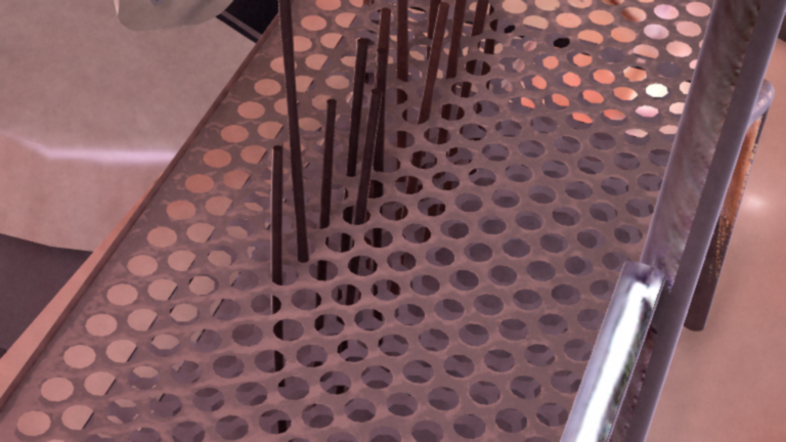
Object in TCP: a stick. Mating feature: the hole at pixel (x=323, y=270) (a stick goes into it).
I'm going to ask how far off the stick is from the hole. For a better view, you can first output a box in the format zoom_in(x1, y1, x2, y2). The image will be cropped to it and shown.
zoom_in(240, 170, 370, 300)
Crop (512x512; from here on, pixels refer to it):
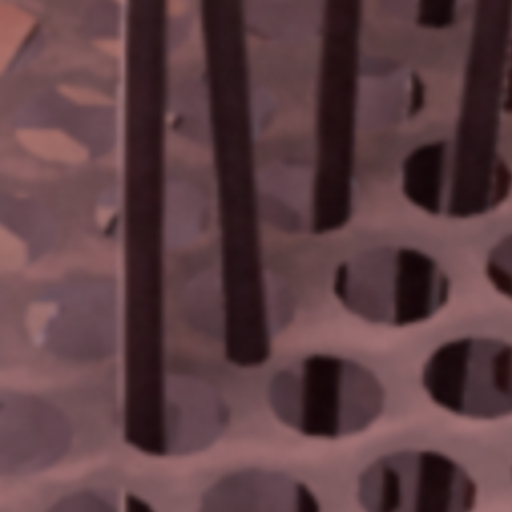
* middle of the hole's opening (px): (326, 396)
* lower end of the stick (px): (248, 352)
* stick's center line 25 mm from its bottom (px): (227, 58)
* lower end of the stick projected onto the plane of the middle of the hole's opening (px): (248, 355)
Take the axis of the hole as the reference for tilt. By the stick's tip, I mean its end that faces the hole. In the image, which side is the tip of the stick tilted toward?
Right
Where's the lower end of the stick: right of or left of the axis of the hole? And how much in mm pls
left, 5.5 mm
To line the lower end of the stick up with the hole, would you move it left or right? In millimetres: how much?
right, 5.5 mm
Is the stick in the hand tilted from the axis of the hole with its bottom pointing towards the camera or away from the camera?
towards
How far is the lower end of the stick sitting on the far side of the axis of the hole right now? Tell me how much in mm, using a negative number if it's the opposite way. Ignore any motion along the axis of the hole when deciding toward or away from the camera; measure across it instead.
3.7
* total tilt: 7 degrees
